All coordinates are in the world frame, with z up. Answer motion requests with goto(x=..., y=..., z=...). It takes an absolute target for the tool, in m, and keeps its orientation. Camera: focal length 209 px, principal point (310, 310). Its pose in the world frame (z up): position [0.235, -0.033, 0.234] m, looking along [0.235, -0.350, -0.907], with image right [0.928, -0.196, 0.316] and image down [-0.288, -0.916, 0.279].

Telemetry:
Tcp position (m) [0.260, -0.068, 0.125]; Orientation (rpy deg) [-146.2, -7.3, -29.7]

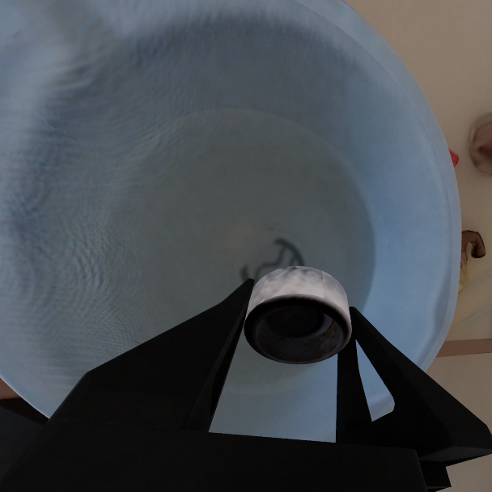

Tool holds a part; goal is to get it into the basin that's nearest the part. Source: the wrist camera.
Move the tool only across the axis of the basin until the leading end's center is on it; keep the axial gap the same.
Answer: goto(x=0.259, y=-0.057, z=0.125)
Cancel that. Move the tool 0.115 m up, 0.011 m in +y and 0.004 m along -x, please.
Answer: goto(x=0.256, y=-0.057, z=0.240)
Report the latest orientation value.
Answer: [-146.2, -7.3, -29.7]
